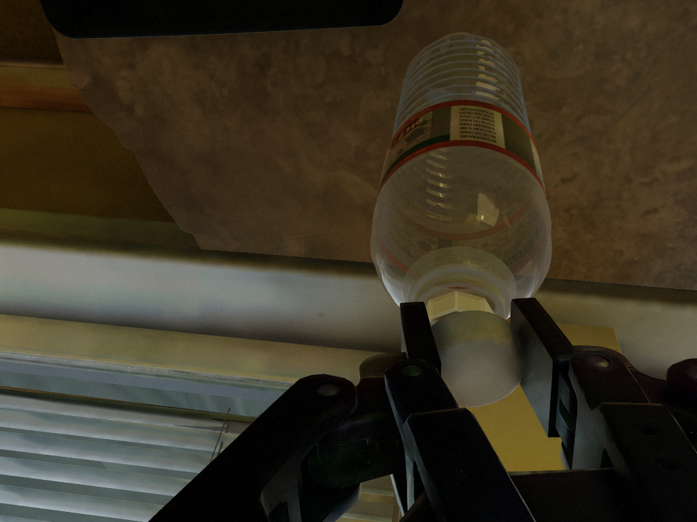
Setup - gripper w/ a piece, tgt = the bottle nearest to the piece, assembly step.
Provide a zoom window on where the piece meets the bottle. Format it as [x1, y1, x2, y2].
[380, 280, 550, 450]
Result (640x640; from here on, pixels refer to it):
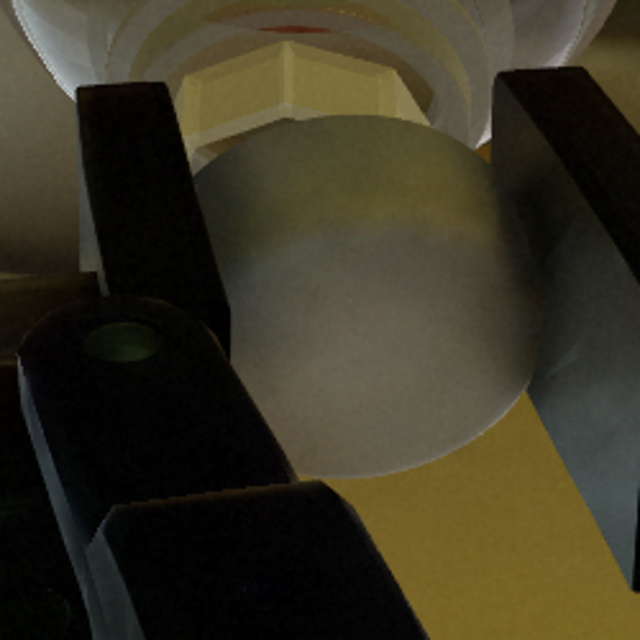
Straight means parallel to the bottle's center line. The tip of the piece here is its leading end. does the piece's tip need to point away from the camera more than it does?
no
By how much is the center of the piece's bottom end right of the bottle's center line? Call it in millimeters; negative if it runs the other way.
2.9
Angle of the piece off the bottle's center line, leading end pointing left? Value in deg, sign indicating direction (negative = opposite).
9
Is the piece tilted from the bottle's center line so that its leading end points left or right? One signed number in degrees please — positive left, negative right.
9
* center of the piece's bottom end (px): [333, 257]
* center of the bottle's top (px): [295, 210]
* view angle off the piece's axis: 42°
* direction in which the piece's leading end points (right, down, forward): [0.00, -0.54, 0.84]
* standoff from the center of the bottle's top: 5.5 mm
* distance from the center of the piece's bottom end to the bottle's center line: 2.9 mm
